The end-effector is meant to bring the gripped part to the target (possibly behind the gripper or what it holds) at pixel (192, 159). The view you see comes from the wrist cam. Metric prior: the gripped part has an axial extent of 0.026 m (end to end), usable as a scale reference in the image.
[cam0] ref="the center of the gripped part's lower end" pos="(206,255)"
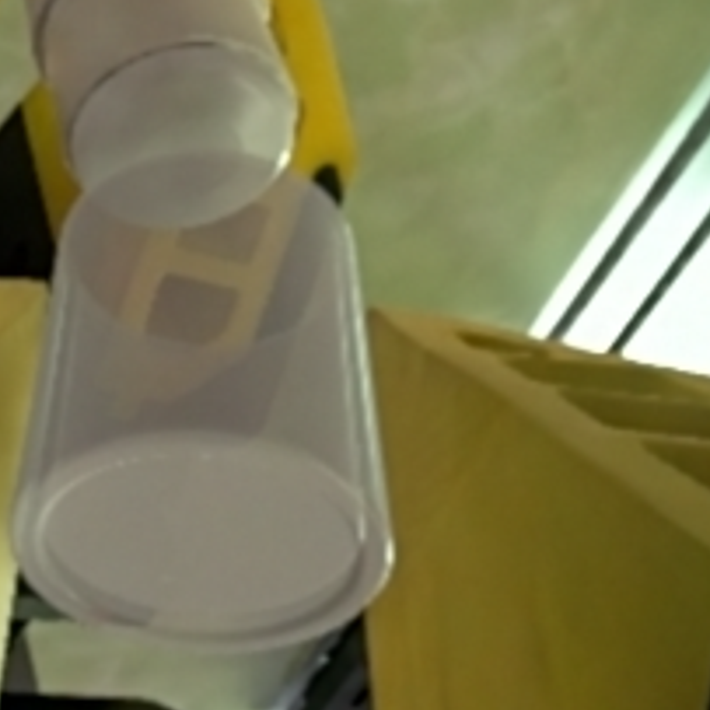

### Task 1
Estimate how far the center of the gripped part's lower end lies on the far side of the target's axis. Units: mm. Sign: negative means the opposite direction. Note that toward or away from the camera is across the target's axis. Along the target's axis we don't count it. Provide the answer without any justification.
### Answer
3.4

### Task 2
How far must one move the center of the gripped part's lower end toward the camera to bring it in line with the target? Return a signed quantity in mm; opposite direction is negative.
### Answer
3.4

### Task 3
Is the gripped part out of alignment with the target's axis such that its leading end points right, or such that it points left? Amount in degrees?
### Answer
15 deg right

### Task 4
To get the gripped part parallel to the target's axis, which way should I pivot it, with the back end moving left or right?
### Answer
right

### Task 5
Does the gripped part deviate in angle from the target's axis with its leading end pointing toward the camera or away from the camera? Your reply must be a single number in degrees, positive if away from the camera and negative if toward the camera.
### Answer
6

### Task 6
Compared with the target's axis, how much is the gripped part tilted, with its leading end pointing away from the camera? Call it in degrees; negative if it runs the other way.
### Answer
6

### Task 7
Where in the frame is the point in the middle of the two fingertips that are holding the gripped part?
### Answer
(201,360)

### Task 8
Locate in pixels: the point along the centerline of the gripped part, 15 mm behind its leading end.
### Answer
(202,408)

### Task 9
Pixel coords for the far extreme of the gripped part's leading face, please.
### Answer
(234,350)

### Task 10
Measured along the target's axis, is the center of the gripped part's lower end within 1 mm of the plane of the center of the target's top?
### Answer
no

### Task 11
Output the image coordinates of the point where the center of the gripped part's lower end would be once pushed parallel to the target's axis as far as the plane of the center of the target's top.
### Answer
(186,188)

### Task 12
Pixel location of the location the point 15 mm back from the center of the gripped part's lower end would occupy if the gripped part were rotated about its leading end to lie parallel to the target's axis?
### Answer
(254,409)
